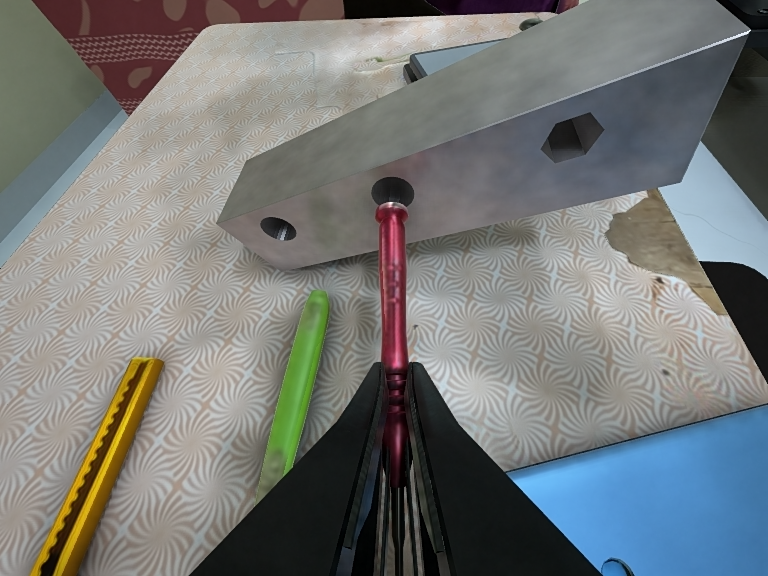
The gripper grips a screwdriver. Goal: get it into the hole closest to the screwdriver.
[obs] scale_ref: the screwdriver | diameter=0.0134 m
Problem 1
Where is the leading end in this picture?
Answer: (391, 210)

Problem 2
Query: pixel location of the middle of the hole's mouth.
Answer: (392, 194)

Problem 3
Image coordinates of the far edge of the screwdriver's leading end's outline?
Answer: (390, 220)

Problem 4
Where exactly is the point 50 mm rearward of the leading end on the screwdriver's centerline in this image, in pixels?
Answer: (393, 328)

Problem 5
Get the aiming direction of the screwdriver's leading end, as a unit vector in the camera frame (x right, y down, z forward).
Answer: [-0.01, -0.92, 0.40]

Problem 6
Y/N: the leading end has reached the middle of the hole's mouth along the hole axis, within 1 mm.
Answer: no

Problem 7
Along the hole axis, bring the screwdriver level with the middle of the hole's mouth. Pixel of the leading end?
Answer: (392, 198)

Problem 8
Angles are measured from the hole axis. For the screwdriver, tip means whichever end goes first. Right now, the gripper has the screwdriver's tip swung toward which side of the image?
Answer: Left

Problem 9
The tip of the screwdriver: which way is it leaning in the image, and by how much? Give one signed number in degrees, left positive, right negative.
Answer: 6°

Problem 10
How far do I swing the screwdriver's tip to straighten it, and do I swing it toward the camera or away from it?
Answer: 6°, away from the camera

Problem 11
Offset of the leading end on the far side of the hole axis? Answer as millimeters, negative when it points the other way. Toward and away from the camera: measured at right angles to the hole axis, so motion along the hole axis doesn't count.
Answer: 2
